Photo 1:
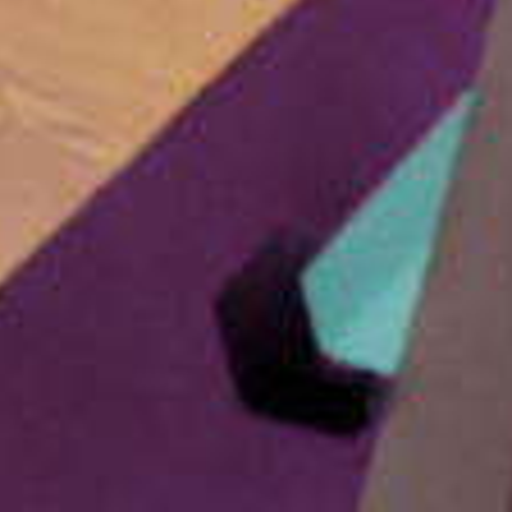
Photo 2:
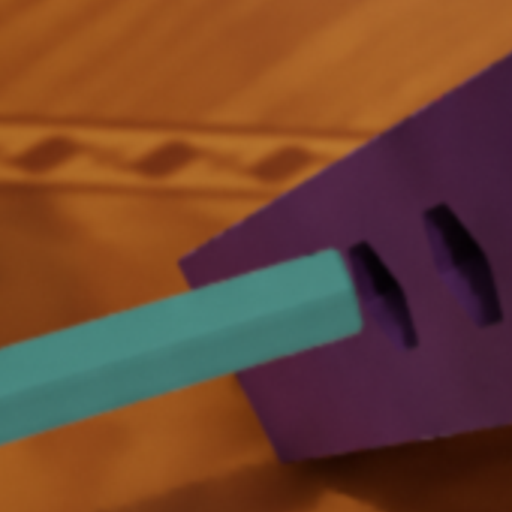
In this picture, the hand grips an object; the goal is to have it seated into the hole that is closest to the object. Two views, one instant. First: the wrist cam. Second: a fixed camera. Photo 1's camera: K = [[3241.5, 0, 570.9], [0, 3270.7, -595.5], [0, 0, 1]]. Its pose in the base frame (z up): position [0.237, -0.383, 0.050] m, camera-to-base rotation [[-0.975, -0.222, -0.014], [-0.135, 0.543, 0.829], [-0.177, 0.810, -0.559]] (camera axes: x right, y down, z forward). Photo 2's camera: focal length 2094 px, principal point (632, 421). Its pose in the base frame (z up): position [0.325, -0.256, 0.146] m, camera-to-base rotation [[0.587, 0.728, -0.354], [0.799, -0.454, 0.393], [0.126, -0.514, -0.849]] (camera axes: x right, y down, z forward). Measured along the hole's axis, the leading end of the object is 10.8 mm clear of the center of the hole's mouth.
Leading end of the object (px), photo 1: (369, 302)
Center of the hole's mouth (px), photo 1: (319, 330)
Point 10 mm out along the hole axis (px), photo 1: (331, 276)
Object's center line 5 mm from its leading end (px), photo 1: (397, 274)
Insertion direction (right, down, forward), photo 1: [-0.14, 0.54, 0.83]
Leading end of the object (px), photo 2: (347, 290)
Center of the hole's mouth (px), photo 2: (462, 266)
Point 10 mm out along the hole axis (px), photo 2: (370, 313)
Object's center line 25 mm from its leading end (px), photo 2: (75, 374)
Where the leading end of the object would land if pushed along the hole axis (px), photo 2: (447, 239)
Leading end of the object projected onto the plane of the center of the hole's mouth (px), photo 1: (355, 358)
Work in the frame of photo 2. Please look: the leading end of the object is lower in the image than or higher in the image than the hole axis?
Higher
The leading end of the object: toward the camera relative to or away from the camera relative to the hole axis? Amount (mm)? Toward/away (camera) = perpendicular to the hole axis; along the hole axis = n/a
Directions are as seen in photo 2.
Away, 0.1 mm
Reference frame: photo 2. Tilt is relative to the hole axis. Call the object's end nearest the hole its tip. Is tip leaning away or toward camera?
toward
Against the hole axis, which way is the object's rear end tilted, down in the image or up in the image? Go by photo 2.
Up
